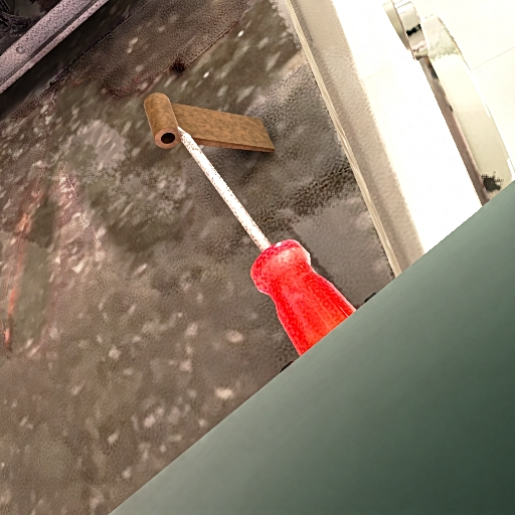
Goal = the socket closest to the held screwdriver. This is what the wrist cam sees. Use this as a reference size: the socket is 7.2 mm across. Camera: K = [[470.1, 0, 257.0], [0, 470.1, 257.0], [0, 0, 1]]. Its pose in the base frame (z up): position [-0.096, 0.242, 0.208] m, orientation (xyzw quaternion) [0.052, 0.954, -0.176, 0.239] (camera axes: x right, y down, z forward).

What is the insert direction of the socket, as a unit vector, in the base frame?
[0.34, -0.94, 0.00]

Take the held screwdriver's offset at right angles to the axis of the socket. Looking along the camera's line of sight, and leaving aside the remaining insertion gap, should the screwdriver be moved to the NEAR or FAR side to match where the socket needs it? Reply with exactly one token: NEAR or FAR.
FAR

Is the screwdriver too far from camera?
No

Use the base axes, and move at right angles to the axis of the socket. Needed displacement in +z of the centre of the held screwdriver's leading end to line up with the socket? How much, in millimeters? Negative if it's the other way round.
-3

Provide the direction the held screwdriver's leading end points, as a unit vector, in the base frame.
[0.53, -0.85, 0.04]

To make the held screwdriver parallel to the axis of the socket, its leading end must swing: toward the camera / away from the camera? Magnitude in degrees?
3.0 deg toward
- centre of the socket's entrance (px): [168, 138]
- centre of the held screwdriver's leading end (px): [178, 127]
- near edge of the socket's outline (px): [166, 133]
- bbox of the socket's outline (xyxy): [160, 132, 175, 143]
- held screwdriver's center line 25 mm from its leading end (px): [200, 158]
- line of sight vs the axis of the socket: 44.0 deg
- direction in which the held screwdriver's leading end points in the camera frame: [-0.50, -0.71, 0.51]
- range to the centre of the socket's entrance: 24.7 cm
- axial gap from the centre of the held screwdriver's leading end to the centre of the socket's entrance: 1 mm
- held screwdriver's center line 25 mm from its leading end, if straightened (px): [190, 164]
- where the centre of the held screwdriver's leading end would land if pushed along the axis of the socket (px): [177, 126]
